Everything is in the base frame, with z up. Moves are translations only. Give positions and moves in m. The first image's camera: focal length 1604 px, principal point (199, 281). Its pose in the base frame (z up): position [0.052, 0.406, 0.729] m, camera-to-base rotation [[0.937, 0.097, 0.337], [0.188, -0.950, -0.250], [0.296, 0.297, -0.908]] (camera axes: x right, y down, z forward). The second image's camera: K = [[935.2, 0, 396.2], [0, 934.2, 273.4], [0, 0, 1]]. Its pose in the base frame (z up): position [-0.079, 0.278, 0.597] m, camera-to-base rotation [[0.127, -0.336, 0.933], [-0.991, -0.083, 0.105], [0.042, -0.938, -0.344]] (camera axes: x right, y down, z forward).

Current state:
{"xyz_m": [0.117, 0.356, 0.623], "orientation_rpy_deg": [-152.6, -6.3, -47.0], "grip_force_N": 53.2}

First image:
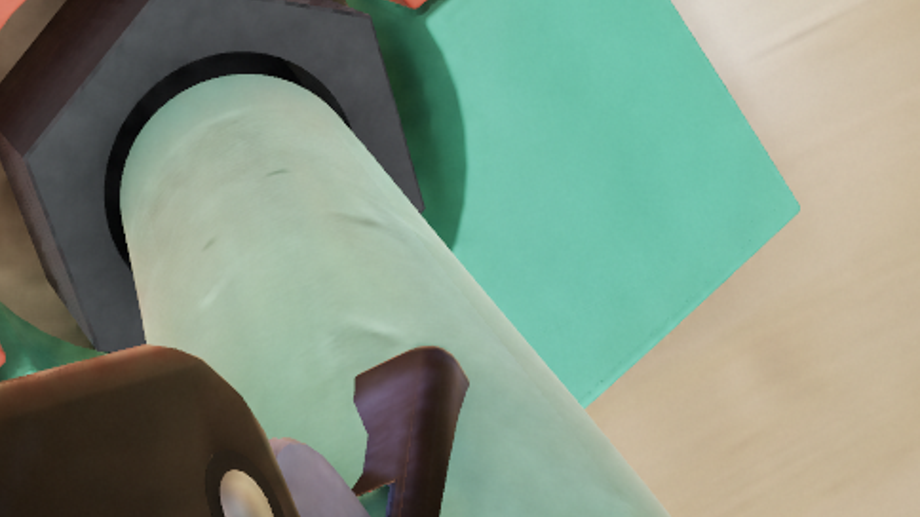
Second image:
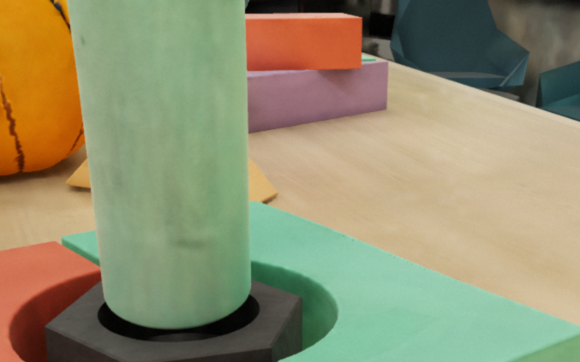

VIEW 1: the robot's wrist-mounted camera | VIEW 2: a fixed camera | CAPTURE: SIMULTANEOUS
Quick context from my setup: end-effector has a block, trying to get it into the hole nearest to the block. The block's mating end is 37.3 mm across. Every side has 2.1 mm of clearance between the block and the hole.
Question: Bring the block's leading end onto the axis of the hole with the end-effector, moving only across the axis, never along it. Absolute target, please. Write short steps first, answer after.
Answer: Now at [0.117, 0.356, 0.623]
Move by [0.001, 0.000, 0.000]
x: 0.117 + 0.001 = 0.118
y: 0.356 + 0.000 = 0.356
z: 0.623 + 0.000 = 0.623
Answer: [0.118, 0.356, 0.623]
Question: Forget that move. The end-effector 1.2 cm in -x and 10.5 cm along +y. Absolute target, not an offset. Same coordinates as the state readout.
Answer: [0.105, 0.461, 0.623]
